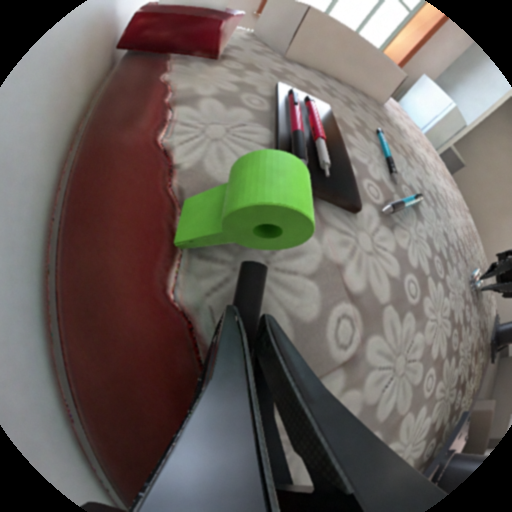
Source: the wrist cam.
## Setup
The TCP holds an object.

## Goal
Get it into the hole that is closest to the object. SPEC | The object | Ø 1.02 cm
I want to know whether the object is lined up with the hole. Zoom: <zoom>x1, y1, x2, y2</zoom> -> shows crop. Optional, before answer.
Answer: <zoom>160, 200, 340, 380</zoom>
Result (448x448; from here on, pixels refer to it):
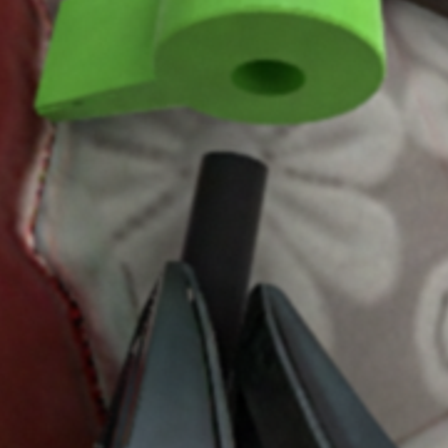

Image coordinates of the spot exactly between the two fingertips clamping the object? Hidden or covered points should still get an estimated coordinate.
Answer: (206, 306)

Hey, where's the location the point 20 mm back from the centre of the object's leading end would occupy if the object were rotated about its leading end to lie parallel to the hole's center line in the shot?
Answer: (225, 301)

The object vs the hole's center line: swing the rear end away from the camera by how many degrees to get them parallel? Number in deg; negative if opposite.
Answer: +1

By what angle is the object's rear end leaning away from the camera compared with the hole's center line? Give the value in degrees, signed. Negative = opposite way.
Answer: -1

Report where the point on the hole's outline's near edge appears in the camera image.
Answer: (270, 59)

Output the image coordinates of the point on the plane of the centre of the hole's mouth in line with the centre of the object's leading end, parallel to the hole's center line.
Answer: (239, 93)

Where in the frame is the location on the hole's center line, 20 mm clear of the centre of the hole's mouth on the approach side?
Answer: (262, 211)

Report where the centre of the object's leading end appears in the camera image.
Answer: (234, 164)

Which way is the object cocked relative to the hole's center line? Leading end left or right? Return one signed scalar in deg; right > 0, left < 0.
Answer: +7

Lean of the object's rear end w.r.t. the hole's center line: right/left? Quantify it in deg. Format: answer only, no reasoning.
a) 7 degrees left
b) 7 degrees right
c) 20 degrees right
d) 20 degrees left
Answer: a

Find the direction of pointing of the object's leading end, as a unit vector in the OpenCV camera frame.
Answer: [0.17, -0.91, 0.38]

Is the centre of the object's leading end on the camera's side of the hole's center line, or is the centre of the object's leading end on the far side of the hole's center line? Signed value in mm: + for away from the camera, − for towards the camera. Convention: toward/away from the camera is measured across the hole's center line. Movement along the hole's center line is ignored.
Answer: +5

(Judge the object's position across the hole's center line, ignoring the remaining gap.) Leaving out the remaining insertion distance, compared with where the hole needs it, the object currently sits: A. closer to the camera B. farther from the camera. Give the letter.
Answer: B

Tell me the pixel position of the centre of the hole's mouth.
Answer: (268, 78)

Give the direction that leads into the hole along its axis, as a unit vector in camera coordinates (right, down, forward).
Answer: [0.06, -0.93, 0.37]

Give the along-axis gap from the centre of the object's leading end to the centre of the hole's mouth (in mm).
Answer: 12 mm

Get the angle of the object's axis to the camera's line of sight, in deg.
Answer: 71 degrees

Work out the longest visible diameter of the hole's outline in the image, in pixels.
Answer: 76 px

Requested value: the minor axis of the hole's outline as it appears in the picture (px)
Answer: 36 px

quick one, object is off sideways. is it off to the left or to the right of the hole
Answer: to the left

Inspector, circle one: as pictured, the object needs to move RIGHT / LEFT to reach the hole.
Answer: Right
